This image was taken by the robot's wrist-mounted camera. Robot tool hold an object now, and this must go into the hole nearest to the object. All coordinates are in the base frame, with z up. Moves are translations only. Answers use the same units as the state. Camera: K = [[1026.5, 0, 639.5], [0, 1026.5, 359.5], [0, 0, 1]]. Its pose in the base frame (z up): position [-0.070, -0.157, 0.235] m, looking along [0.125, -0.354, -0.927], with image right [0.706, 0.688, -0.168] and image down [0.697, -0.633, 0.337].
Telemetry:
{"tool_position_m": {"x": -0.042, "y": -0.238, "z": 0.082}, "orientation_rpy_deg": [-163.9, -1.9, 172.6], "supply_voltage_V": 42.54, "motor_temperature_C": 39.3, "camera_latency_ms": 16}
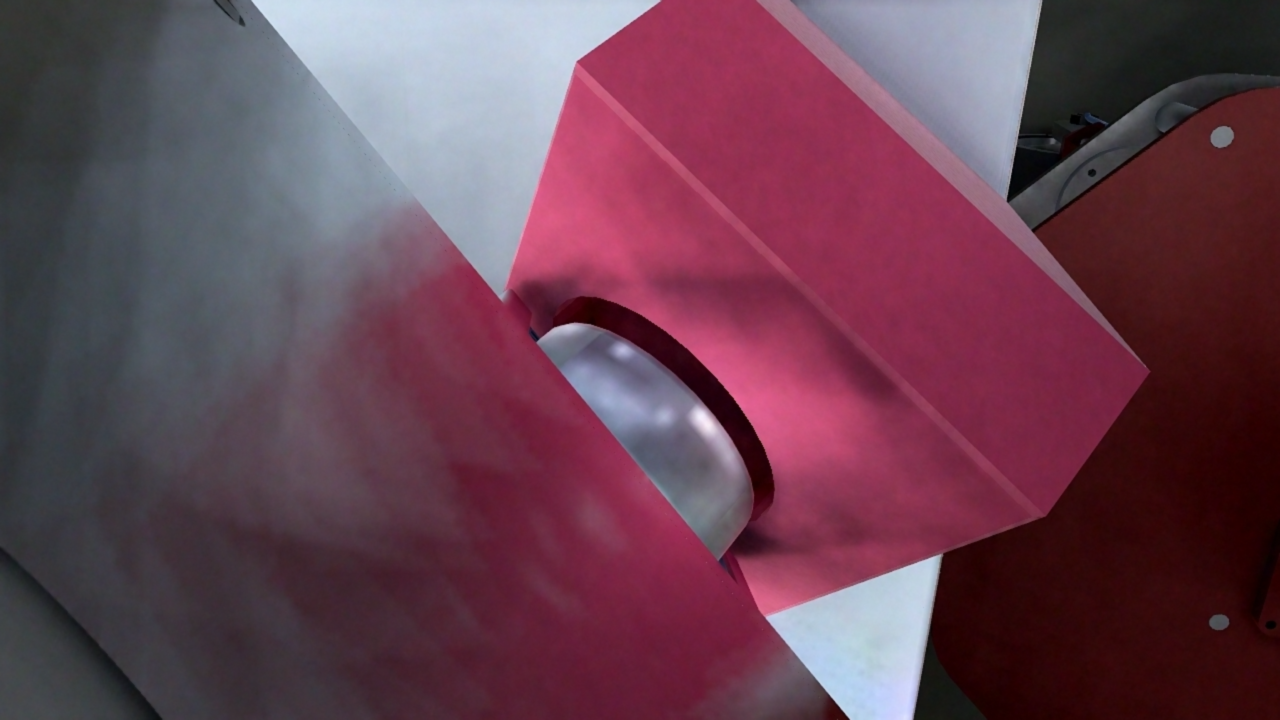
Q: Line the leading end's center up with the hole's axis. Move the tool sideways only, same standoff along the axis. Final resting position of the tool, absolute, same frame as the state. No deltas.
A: {"x": -0.043, "y": -0.236, "z": 0.084}
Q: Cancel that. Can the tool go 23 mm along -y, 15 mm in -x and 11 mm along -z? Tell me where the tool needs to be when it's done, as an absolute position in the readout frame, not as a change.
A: {"x": -0.057, "y": -0.261, "z": 0.071}
